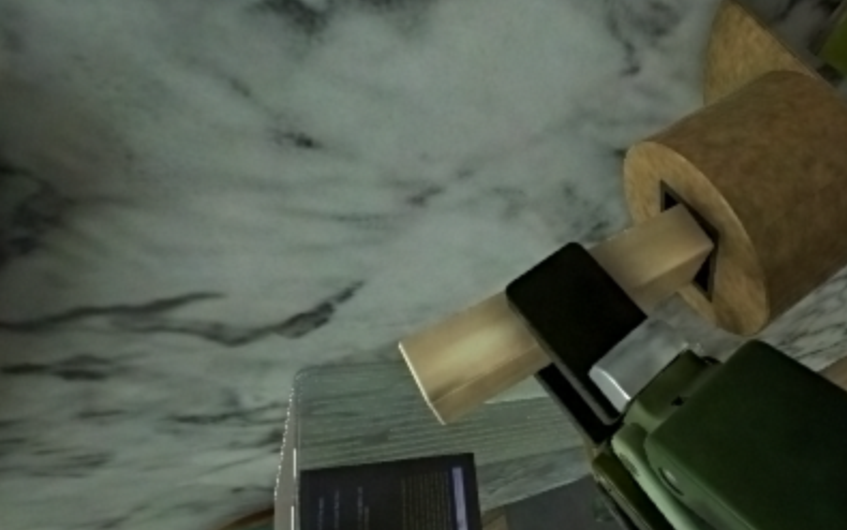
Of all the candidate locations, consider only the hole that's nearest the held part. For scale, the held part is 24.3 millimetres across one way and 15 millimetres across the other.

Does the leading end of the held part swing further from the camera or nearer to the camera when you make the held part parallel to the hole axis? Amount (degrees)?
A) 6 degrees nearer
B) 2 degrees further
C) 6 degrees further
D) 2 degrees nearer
A
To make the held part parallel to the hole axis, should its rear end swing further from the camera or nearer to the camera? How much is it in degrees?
6 degrees further
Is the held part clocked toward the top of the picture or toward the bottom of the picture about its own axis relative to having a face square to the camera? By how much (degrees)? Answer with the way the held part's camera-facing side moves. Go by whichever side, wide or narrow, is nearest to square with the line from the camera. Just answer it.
18 degrees up
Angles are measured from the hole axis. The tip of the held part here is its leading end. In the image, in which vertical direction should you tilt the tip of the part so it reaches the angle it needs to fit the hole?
Up
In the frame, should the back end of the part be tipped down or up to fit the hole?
down
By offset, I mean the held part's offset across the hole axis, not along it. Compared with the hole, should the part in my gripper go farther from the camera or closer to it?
It should go farther from the camera.
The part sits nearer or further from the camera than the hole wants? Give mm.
Nearer, 7.2 mm.
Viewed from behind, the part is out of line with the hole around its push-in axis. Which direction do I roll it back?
Counterclockwise
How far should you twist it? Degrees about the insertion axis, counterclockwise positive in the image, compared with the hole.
+13
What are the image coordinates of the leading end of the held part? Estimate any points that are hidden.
[686, 245]
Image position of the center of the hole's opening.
[686, 244]
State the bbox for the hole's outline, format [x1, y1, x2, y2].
[664, 190, 712, 293]
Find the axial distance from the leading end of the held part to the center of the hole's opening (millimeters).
3.3
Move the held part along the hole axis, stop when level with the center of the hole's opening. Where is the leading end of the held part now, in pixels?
[695, 239]
